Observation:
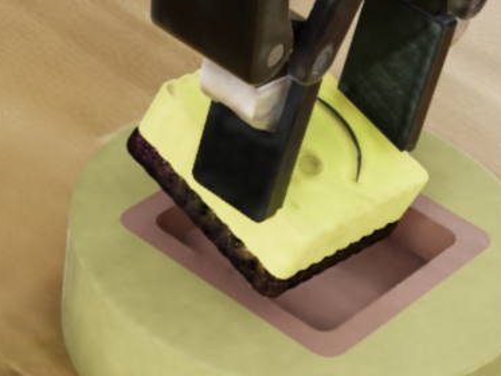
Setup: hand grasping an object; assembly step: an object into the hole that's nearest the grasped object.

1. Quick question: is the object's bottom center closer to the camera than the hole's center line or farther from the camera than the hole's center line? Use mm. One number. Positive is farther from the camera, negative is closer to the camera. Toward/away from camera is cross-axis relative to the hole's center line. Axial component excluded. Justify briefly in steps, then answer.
Bottom at [259, 190], hole at [306, 229]
Gap along the axis ≈ 11.8 mm
Pushed straight in, it lands at [253, 228]
Its miss has a component of 8.5 px closer to the camera
Scale that way ≈ 2.55 px/mm
Offset = 8.5 / 2.55 = 3.3 mm
=> -3.3
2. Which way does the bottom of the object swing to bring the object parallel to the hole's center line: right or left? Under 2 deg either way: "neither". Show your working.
Bottom at [259, 190]
10 mm back along its center line: [278, 162]
If it were straight, that would be at [265, 156]
The difference has a component of 13.9 px right
At about 4.27 px/mm, that's 13.9 / 4.27 = 3.3 mm
Its tail end leans asin(3.3 / 10) = 19° that way, so its bottom points left
=> Right
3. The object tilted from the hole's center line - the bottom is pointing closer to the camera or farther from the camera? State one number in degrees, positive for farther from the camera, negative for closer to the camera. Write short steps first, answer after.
Bottom at [259, 190]
10 mm back along its center line: [278, 162]
If it were straight, that would be at [265, 156]
The difference has a component of 1.4 px closer to the camera
At about 2.51 px/mm, that's 1.4 / 2.51 = 0.6 mm
Its tail end leans asin(0.6 / 10) = 3° that way, so its bottom points farther from the camera
=> +3
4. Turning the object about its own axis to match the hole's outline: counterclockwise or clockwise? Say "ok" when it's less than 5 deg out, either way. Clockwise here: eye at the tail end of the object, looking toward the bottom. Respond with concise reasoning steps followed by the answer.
Across its bottom, its midline runs from [188, 115] to [333, 267]
Matched to the hole, that would run from [187, 115] to [334, 267]
So it's rolled about 1° clockwise
=> ok
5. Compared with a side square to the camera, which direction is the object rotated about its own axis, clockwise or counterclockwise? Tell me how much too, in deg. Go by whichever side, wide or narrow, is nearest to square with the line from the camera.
Clockwise, 20 deg
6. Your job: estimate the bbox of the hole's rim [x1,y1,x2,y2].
[148, 134, 463, 336]
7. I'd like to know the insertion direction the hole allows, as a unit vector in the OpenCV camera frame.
[-0.08, 0.80, 0.60]
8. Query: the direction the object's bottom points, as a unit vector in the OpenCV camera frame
[-0.39, 0.66, 0.64]
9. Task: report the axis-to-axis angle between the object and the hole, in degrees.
19 deg
